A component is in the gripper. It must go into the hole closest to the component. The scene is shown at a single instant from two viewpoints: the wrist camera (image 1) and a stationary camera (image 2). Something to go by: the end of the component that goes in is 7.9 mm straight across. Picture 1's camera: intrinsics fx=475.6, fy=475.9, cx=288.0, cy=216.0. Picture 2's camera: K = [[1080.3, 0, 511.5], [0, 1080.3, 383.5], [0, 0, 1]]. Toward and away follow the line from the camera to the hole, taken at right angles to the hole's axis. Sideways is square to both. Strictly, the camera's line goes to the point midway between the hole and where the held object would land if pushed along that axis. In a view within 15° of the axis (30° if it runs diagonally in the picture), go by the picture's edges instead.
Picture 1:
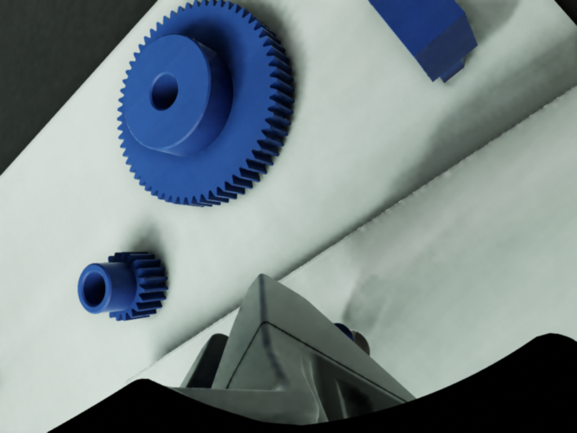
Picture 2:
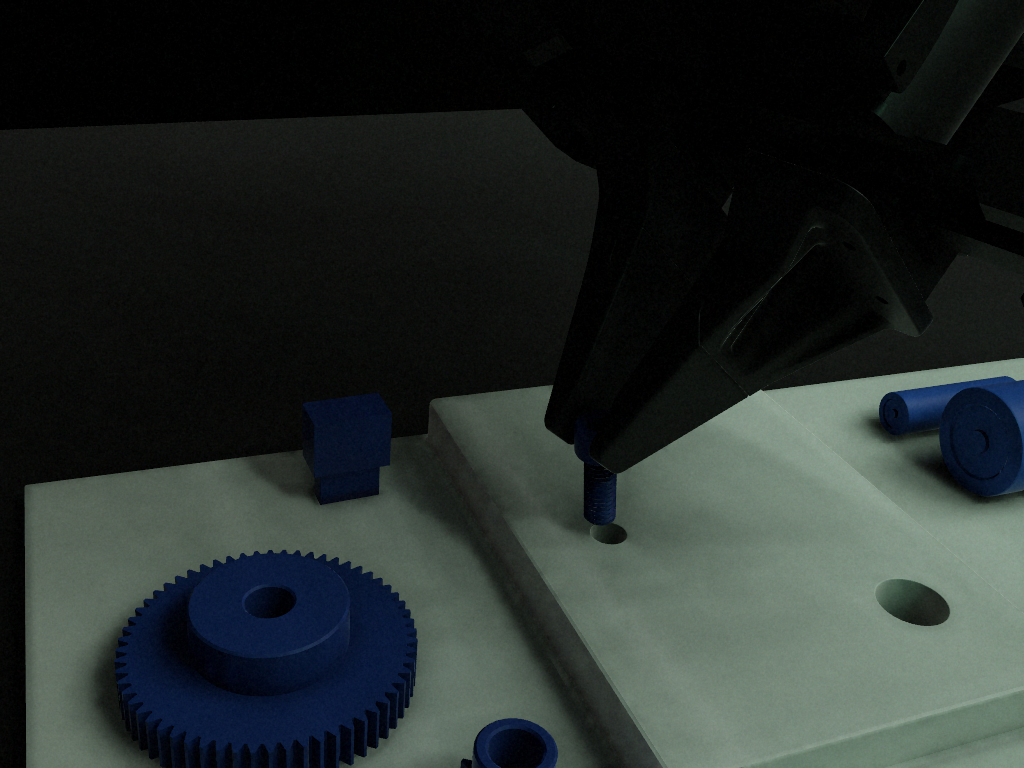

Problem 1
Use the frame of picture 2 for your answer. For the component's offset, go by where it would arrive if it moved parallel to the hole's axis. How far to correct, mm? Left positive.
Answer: -2.8 mm
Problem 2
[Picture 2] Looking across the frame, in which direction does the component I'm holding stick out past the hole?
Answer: To the left.
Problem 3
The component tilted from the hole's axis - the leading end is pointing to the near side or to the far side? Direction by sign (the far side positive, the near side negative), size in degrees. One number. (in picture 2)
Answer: 6
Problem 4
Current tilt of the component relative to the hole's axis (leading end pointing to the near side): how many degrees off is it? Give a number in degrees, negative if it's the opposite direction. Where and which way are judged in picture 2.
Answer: -6
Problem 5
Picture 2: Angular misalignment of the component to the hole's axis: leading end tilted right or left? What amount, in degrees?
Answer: Right, 6°
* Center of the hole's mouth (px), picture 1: x=350, y=350
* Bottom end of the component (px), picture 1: x=338, y=341
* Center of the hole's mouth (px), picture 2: x=608, y=532
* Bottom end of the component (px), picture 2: x=599, y=515
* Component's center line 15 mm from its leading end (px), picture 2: x=600, y=467
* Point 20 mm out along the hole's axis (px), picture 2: x=619, y=464
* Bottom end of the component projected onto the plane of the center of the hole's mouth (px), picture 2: x=597, y=532
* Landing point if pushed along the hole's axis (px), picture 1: x=347, y=337
